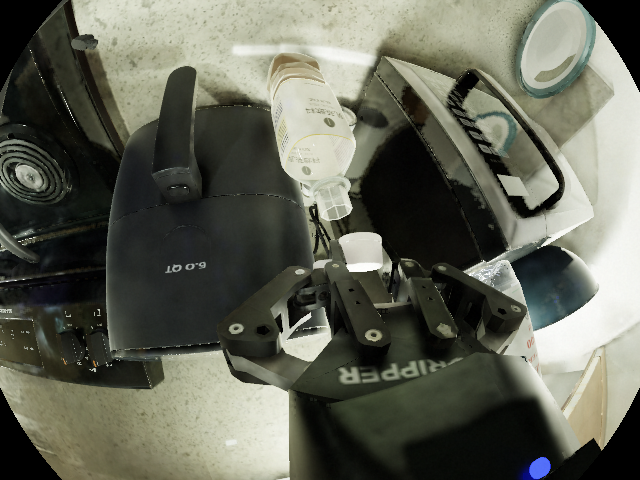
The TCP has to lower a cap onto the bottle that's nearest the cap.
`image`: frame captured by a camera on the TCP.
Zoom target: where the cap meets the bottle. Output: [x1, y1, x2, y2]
[280, 180, 390, 290]
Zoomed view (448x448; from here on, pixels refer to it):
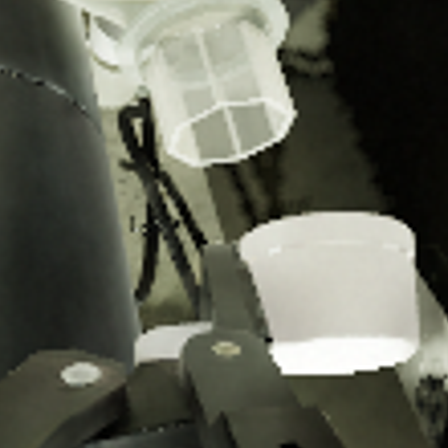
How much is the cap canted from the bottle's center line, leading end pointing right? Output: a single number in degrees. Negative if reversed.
13
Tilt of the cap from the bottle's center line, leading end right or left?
right
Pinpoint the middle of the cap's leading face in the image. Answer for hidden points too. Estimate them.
(325, 241)
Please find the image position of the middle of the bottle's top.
(230, 133)
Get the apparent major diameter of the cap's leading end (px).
174
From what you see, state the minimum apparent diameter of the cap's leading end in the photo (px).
55
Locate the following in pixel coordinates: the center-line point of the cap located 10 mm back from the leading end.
(329, 299)
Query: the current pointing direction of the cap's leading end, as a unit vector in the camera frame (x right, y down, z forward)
[-0.01, -0.95, 0.31]
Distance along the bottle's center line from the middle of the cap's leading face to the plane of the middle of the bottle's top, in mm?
25.2 mm
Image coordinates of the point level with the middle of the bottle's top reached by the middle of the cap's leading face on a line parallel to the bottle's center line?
(284, 113)
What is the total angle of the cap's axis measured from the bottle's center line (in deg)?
13
